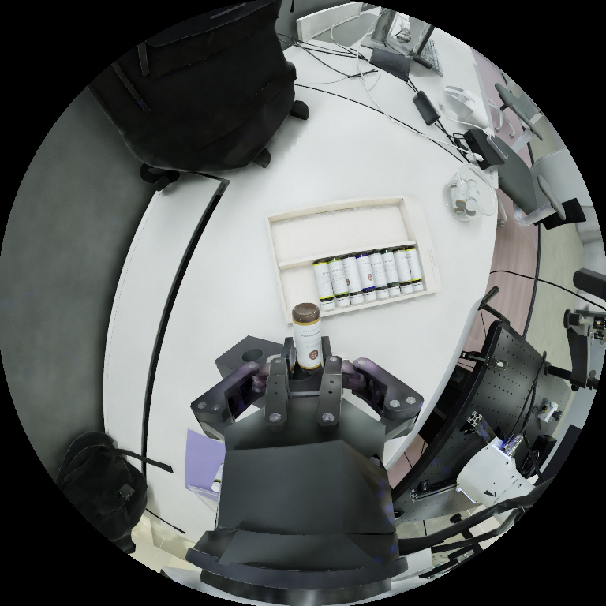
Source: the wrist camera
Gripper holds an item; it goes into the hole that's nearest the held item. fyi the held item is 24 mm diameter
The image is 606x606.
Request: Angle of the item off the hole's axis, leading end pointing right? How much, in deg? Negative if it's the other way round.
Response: -4

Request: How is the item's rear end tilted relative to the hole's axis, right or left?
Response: Right

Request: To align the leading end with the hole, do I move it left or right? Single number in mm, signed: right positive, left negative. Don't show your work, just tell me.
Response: -10.8

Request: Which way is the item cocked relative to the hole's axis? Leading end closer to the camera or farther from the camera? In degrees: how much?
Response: Farther, 8 degrees

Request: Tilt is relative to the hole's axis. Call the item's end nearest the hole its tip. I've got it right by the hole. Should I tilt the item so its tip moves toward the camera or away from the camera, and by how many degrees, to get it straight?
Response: Tip toward the camera, 8°
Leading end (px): [310, 367]
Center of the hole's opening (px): [300, 370]
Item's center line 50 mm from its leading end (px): [307, 329]
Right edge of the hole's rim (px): [313, 368]
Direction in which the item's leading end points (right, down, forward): [0.08, 0.85, 0.51]
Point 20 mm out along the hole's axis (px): [297, 355]
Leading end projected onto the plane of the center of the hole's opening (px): [310, 369]
